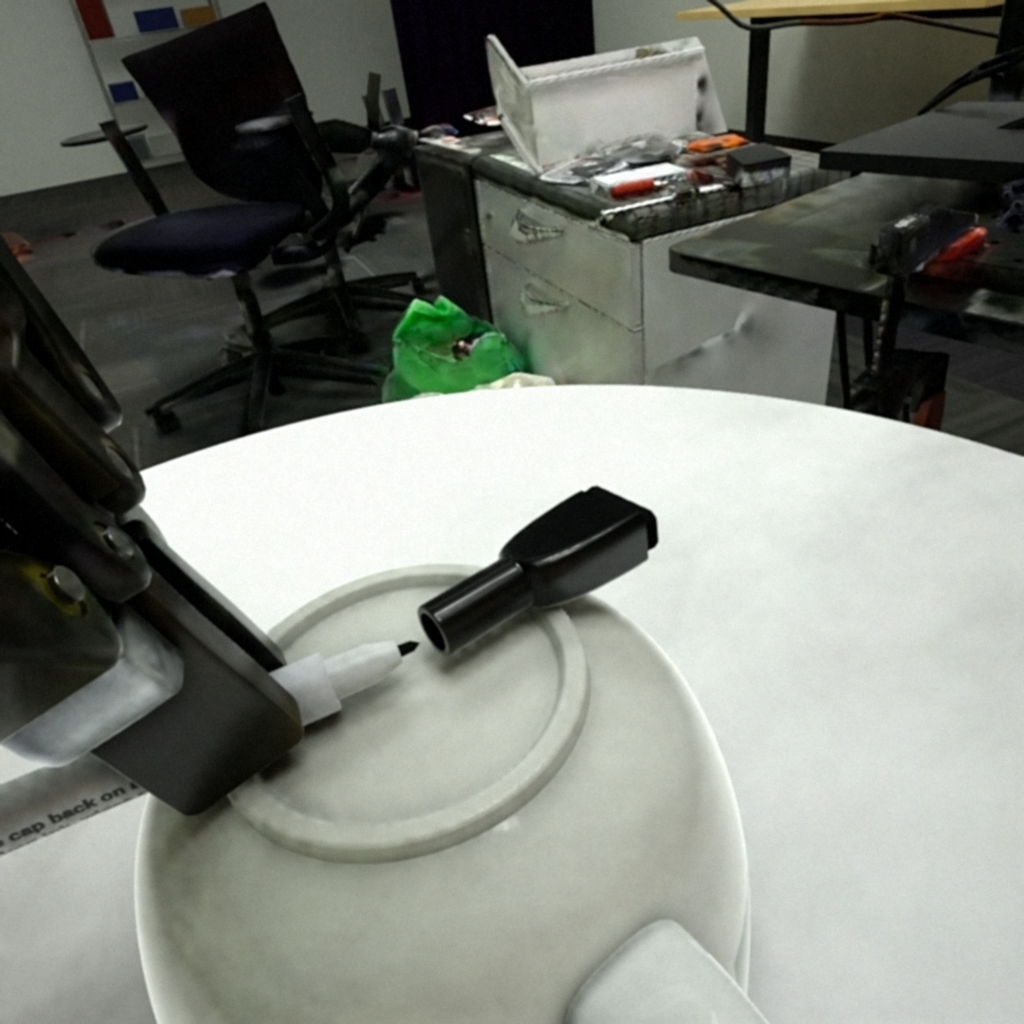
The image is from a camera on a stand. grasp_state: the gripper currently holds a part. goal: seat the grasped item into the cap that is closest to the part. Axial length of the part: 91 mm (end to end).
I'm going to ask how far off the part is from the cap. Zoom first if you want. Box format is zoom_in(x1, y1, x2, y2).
zoom_in(250, 580, 490, 820)
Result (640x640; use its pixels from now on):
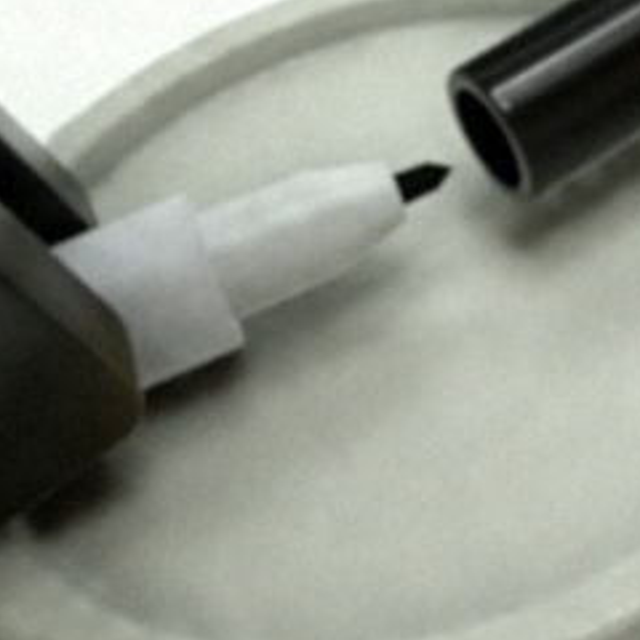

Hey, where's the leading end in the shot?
(454, 166)

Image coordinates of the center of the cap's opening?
(488, 138)

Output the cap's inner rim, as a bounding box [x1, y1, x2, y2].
[456, 88, 521, 188]

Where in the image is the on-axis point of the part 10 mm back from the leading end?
(306, 229)

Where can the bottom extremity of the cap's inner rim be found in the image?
(518, 188)

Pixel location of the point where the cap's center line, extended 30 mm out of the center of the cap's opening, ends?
(60, 399)

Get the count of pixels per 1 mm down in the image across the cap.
15.6

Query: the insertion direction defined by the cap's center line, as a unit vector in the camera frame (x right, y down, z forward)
[0.78, -0.43, 0.45]

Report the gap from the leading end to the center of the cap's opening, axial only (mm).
2.8

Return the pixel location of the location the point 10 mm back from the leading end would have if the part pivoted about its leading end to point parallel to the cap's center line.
(319, 248)

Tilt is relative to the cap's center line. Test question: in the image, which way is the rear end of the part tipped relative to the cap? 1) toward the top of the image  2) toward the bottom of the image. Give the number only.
1

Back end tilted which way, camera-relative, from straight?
Away from the camera.
